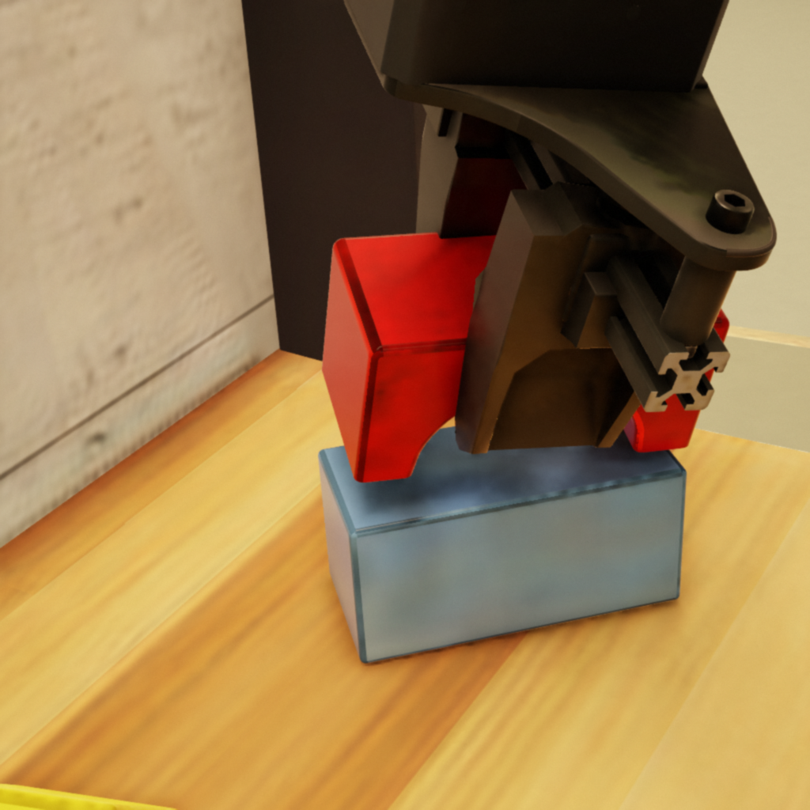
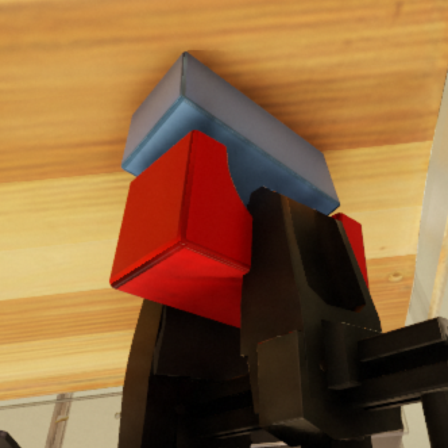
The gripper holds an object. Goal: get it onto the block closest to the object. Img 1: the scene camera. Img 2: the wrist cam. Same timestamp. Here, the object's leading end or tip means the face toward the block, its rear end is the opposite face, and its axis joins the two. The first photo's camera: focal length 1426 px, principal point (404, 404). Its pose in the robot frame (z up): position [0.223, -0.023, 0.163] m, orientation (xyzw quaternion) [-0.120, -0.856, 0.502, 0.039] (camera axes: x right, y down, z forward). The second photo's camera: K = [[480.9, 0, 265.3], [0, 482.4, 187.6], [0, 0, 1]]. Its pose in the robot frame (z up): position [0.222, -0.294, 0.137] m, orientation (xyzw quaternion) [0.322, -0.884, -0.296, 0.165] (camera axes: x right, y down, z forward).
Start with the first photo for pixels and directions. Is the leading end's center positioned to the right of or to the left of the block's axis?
right

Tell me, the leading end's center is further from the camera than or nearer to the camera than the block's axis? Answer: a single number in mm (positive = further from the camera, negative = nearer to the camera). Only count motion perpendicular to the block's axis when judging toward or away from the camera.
4

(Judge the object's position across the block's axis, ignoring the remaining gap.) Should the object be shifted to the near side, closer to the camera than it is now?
Yes

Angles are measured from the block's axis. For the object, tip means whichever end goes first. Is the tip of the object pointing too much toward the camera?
No

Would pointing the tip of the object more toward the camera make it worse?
No

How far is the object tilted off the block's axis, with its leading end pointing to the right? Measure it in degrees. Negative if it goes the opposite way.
-10

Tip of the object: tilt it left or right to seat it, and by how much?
Right by 10°
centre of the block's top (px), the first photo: (497, 458)
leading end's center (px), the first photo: (503, 407)
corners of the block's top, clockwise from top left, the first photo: (314, 447), (627, 392), (690, 470), (348, 534)
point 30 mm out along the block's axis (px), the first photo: (493, 306)
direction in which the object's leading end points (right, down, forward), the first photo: [-0.11, 0.72, 0.68]
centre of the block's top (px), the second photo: (237, 188)
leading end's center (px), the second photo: (252, 204)
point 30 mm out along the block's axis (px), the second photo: (244, 266)
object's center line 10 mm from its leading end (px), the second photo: (251, 236)
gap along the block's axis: 8 mm
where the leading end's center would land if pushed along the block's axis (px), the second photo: (250, 185)
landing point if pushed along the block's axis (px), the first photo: (504, 447)
